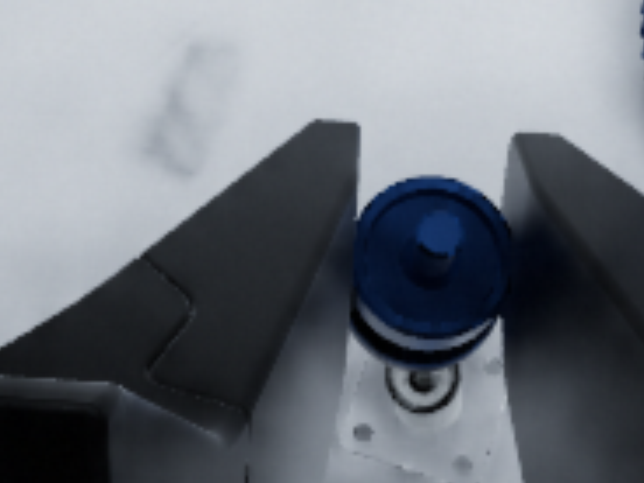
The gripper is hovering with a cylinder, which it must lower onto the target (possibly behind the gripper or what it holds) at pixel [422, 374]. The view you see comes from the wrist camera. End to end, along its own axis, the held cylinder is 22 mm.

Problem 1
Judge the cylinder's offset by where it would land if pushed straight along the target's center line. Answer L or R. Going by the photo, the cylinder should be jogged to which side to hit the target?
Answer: L

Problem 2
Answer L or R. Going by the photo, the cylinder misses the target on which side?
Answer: R

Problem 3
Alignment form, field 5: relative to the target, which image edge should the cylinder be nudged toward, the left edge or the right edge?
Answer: Left edge

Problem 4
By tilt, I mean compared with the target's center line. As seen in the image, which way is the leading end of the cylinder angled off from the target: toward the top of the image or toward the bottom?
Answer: top

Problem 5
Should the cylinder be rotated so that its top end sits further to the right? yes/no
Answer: no

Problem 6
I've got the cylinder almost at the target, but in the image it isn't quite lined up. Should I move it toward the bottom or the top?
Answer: bottom

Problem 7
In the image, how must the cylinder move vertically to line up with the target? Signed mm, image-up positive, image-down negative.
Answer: -1.6 mm
